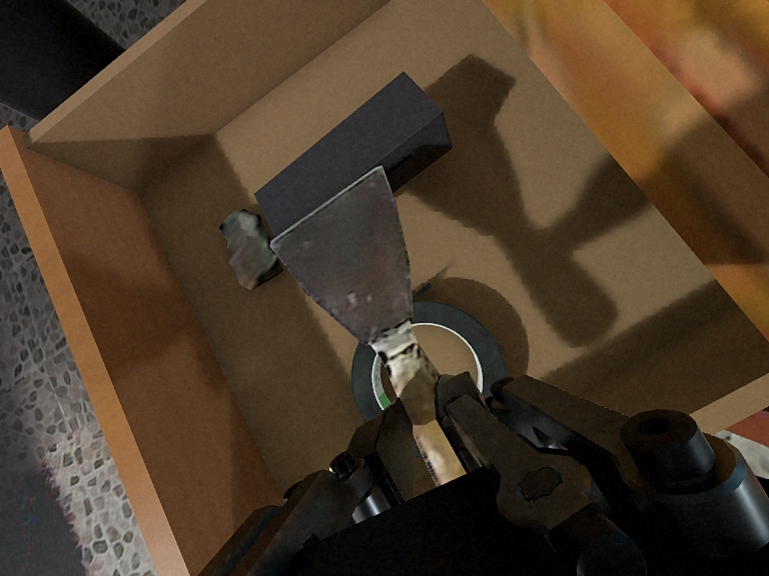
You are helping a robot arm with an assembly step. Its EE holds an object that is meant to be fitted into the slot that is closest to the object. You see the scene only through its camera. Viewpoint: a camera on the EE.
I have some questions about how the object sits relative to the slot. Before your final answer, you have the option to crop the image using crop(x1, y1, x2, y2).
crop(80, 10, 520, 450)
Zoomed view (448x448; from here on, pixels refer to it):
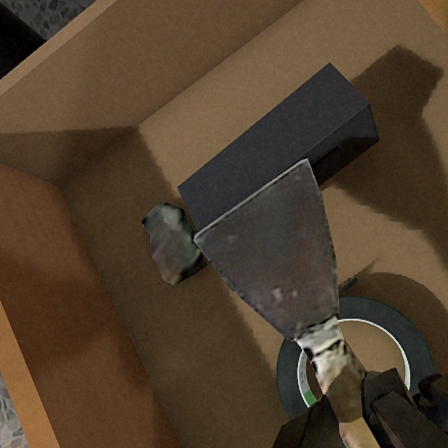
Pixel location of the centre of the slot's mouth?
(284, 187)
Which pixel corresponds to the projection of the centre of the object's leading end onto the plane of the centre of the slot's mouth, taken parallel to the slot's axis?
(238, 184)
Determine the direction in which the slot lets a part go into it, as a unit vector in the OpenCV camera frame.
[-0.47, -0.78, 0.42]
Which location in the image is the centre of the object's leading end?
(246, 197)
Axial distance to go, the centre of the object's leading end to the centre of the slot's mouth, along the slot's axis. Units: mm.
10.9 mm
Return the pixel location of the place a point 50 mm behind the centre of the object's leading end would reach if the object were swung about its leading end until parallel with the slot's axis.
(289, 271)
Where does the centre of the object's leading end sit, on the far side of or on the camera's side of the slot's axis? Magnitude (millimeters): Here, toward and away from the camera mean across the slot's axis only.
camera's side, 21.4 mm
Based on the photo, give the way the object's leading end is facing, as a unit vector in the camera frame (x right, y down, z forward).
[-0.47, -0.84, 0.28]
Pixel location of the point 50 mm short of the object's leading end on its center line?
(290, 277)
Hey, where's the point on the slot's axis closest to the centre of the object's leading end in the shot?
(292, 199)
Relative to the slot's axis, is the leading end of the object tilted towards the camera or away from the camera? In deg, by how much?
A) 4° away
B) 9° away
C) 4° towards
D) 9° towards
D
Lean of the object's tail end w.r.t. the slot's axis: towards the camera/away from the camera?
away
